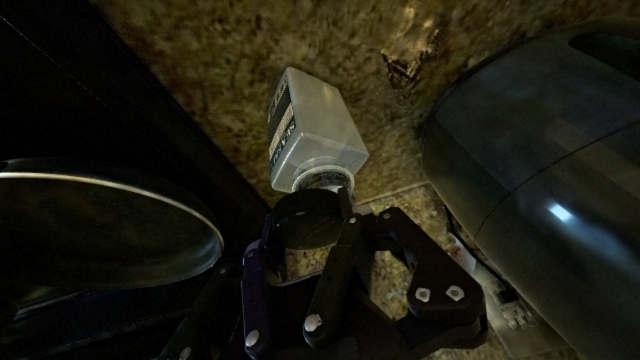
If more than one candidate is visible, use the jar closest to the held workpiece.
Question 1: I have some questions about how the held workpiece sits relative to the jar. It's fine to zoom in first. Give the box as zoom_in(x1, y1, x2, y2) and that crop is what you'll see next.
zoom_in(230, 140, 390, 300)
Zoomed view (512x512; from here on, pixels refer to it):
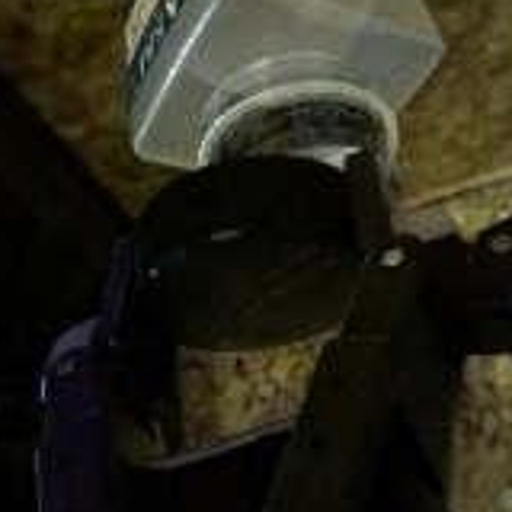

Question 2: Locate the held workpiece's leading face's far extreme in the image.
(268, 280)

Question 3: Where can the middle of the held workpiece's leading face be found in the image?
(253, 225)

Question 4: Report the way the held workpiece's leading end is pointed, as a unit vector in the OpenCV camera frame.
[-0.15, -0.75, 0.64]

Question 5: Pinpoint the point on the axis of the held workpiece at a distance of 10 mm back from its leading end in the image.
(258, 262)

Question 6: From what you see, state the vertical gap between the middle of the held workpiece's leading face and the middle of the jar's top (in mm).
11.7

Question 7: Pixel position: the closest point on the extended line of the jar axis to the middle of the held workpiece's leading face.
(320, 240)

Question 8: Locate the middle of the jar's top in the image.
(311, 202)

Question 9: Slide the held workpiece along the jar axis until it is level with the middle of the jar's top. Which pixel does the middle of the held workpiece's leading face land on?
(246, 186)

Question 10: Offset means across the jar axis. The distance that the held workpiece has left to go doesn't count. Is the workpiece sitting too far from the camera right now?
No

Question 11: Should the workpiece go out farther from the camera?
Yes

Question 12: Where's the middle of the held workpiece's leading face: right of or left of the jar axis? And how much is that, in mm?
15.2 mm left

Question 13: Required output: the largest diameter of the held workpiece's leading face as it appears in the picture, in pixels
234

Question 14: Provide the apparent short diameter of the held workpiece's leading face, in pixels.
127
